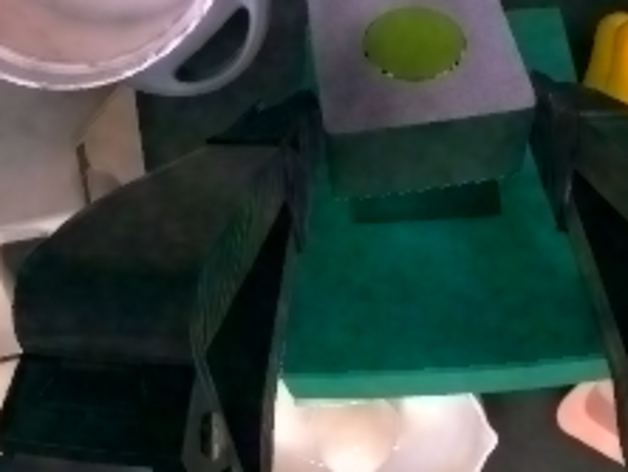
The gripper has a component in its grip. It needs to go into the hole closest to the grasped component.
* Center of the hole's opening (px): (424, 155)
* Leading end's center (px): (412, 114)
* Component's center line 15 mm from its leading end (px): (413, 64)
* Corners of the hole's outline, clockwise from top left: (351, 102), (491, 93), (507, 214), (348, 224)
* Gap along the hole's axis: 35.0 mm
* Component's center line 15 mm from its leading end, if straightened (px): (407, 64)
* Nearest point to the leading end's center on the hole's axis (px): (417, 60)
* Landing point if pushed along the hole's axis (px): (420, 206)
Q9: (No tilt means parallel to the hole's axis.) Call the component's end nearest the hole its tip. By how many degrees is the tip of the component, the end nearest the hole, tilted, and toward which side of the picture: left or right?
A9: 4° to the left
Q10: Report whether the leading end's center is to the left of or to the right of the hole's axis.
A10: Left
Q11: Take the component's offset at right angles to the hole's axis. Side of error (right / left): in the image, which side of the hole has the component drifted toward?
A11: Left
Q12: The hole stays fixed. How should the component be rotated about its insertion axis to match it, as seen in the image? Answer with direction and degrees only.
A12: clockwise 8 degrees
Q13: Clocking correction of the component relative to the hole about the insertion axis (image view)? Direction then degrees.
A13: CW 8 deg
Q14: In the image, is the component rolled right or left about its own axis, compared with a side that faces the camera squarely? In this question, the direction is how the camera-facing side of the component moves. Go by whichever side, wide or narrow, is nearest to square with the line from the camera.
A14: Right
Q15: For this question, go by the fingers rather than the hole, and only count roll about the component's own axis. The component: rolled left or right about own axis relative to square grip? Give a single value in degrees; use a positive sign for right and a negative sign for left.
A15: 7
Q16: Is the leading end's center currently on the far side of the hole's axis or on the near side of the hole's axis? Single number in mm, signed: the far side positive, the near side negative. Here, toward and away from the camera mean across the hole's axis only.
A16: -14.8
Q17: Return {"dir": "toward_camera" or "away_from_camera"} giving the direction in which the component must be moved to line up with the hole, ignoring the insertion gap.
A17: {"dir": "away_from_camera"}
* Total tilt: 4°
